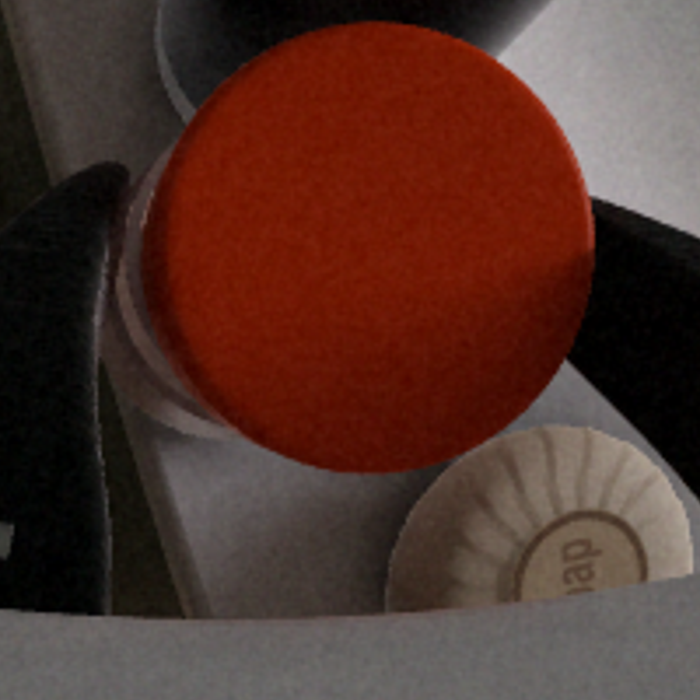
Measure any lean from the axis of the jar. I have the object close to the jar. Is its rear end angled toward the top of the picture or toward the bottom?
Bottom

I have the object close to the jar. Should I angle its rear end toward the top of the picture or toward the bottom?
Top

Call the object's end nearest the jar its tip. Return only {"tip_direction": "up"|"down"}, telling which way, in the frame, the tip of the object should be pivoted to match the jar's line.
{"tip_direction": "down"}

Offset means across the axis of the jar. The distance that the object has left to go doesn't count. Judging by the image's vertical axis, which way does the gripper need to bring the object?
Up

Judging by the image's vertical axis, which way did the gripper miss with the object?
Down

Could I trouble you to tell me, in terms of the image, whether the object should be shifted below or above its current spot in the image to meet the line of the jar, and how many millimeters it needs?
Above, 6.1 mm

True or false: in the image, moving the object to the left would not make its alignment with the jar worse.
True

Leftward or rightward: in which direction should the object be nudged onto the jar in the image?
Leftward
